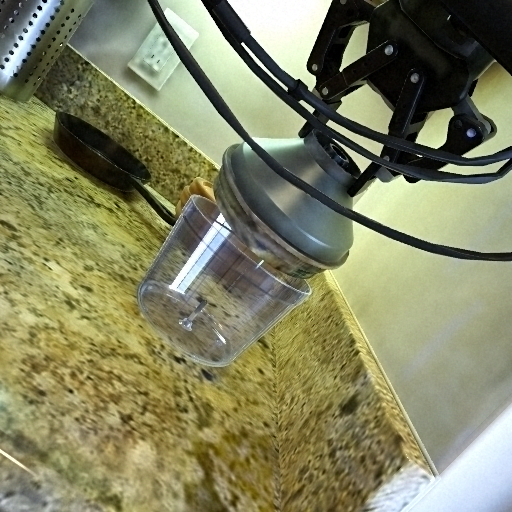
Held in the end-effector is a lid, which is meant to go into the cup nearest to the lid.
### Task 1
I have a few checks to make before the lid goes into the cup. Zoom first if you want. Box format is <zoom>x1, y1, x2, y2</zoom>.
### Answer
<zoom>110, 120, 380, 390</zoom>
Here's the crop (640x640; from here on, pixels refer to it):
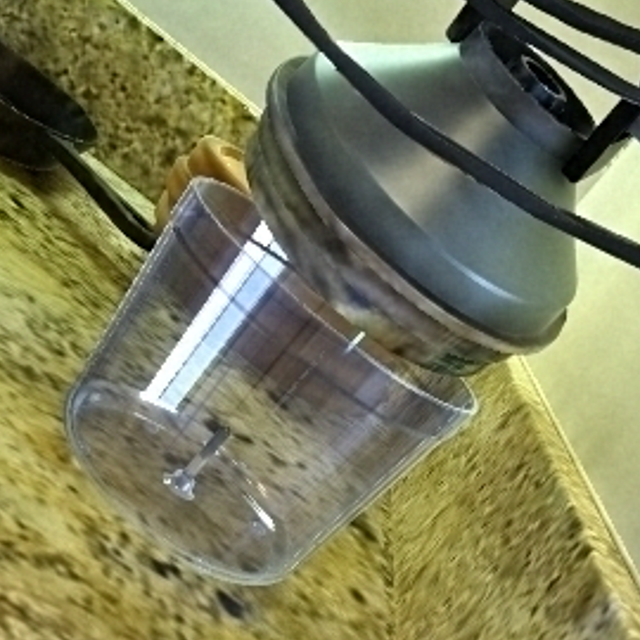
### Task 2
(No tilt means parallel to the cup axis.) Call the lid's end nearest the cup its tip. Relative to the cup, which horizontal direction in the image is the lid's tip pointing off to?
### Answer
Left
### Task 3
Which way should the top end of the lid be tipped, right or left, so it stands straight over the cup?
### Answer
It should be tipped left.
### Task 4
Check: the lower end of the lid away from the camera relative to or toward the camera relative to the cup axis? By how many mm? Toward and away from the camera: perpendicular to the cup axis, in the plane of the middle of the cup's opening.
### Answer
Unclear from this view: somewhere between 18.0 mm toward and 4.0 mm away. A closer look or another angle would help.
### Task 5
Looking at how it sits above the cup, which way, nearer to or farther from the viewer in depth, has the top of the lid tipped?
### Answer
Toward the viewer
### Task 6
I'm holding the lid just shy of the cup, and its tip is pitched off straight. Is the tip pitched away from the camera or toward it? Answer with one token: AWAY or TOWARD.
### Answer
AWAY
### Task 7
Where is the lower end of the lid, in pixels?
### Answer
[375, 246]
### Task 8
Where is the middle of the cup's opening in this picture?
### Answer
[338, 292]
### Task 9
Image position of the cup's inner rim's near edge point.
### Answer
[316, 319]
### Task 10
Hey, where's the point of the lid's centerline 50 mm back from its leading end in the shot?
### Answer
[469, 153]
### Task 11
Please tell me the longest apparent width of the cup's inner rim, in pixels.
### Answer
353 px
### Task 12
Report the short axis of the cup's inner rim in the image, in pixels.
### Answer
60 px
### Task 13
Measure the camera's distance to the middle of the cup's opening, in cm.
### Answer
41.7 cm
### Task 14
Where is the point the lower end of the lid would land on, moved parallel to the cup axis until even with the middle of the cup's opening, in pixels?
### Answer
[337, 292]
